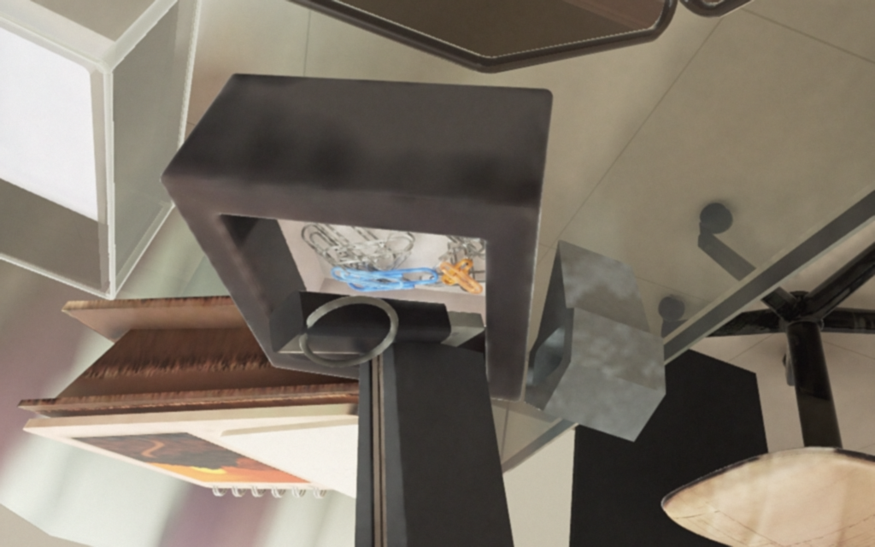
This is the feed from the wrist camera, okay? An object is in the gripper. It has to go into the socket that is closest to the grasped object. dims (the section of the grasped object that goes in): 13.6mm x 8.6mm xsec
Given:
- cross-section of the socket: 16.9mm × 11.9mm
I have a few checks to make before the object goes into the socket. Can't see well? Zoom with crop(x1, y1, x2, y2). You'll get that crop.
crop(240, 127, 660, 547)
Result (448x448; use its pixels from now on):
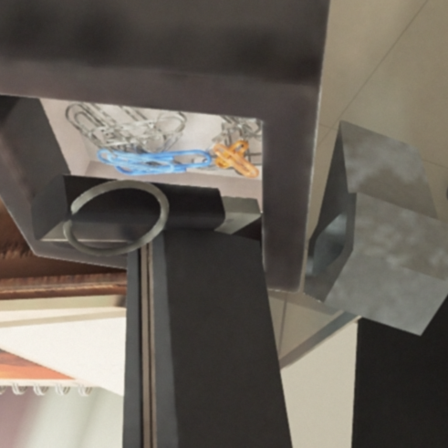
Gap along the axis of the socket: 22.4 mm
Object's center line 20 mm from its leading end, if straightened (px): (158, 188)
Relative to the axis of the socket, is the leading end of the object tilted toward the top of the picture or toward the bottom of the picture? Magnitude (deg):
11° up
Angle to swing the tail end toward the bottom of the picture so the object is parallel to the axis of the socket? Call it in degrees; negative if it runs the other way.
-11
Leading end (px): (242, 217)
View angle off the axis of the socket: 70°
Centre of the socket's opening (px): (328, 244)
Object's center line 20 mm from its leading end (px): (170, 213)
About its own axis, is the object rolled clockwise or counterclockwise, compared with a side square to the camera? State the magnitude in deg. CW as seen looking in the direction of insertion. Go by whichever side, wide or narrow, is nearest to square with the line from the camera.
25° counterclockwise
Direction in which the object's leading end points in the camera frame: [0.76, 0.10, 0.64]
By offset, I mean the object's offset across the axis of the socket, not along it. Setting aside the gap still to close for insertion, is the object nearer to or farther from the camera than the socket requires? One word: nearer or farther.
nearer
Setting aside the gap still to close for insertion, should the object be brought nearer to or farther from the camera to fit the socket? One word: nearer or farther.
farther
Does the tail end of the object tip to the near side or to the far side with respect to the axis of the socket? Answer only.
Near side
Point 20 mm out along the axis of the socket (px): (249, 218)
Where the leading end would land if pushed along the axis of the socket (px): (332, 247)
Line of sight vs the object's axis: 47°
